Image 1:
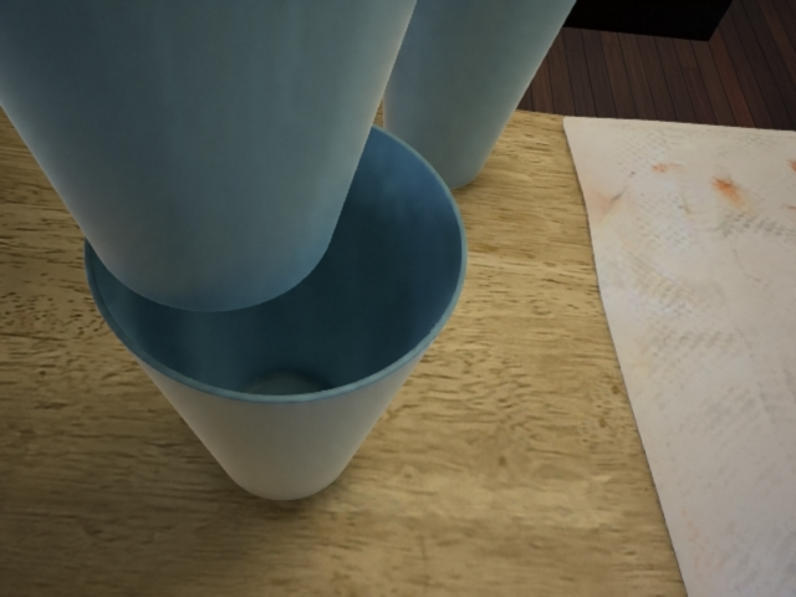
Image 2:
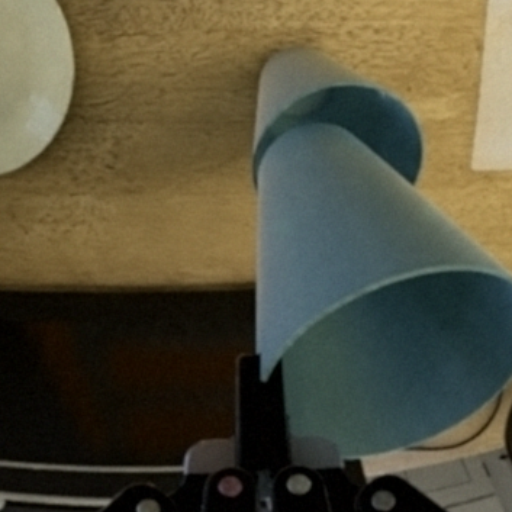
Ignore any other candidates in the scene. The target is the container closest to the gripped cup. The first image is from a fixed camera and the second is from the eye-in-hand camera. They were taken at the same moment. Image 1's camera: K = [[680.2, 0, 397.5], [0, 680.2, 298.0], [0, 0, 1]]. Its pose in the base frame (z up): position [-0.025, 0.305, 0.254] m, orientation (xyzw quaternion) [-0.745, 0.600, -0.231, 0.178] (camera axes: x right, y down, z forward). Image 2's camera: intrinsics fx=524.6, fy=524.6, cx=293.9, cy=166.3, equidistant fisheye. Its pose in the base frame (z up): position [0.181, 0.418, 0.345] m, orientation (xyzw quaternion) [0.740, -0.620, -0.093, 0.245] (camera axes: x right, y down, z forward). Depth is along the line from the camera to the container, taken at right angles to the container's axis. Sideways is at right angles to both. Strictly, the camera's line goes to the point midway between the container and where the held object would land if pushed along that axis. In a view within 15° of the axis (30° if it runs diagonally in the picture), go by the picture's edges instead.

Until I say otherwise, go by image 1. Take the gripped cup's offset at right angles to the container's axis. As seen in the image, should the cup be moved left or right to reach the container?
Right
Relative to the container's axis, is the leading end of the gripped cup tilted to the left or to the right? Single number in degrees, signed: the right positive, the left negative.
-1
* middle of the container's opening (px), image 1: x=283, y=229
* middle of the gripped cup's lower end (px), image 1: x=216, y=217
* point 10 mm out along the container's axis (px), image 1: x=283, y=201
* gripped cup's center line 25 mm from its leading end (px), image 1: x=208, y=136
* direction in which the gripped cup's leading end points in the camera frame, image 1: [-0.15, 0.54, 0.83]
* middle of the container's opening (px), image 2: x=341, y=166
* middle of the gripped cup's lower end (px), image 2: x=312, y=171
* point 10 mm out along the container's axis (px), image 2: x=346, y=176
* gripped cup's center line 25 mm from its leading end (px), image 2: x=325, y=199
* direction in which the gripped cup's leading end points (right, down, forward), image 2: [-0.19, -0.48, 0.86]
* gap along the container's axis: 3 mm
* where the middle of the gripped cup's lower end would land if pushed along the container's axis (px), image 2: x=311, y=168
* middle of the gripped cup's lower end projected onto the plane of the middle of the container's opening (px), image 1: x=217, y=226
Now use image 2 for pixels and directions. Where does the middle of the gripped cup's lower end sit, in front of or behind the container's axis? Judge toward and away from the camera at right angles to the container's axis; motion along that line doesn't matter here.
in front
